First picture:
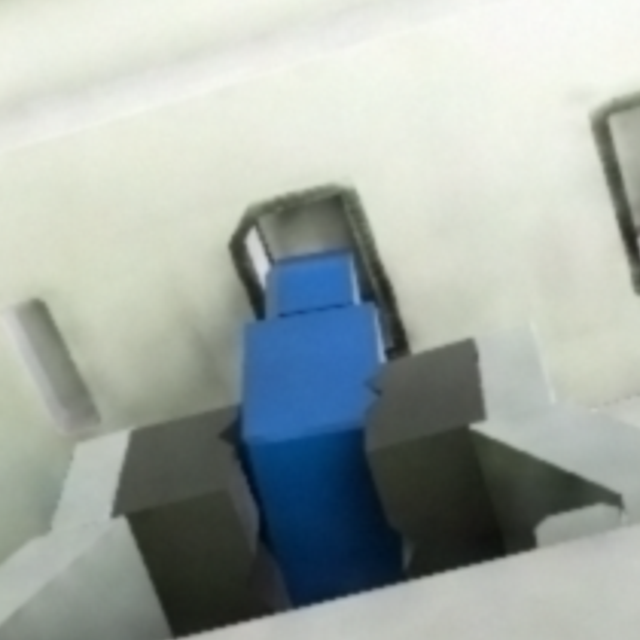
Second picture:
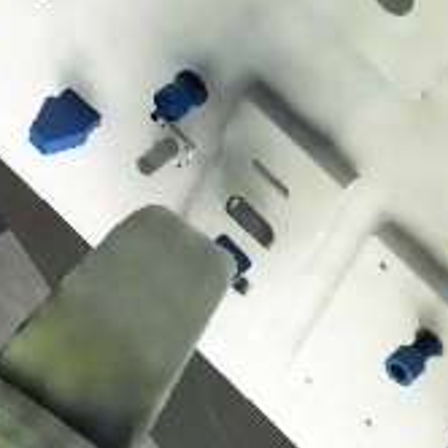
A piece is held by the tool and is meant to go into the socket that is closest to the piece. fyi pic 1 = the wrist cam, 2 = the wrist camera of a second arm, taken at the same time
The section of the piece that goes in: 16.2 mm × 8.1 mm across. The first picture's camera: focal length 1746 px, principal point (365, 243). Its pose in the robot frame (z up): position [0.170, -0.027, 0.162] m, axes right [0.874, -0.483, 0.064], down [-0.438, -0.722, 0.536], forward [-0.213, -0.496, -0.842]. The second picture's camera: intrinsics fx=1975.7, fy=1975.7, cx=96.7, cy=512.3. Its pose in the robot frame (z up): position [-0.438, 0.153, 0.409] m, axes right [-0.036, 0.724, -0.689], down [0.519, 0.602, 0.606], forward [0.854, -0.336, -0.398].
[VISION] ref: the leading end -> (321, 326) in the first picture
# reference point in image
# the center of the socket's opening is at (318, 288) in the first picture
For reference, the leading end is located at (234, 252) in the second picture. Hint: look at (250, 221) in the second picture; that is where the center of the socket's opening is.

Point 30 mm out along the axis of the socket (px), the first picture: (332, 481)
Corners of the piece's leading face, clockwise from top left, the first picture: (261, 261), (349, 246), (377, 387), (293, 401)
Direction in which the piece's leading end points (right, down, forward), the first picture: [-0.05, -0.53, 0.85]
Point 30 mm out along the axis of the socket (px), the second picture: (196, 266)
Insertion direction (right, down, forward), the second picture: [0.69, -0.61, 0.40]
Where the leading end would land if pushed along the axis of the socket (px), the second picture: (259, 231)
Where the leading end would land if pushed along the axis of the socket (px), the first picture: (315, 248)
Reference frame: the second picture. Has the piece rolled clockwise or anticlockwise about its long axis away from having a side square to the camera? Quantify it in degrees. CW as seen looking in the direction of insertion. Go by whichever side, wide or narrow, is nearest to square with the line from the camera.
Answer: 5 deg anticlockwise
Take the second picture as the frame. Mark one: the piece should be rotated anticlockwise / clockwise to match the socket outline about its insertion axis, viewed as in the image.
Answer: anticlockwise
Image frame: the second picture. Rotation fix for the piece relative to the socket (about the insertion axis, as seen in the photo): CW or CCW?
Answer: CCW
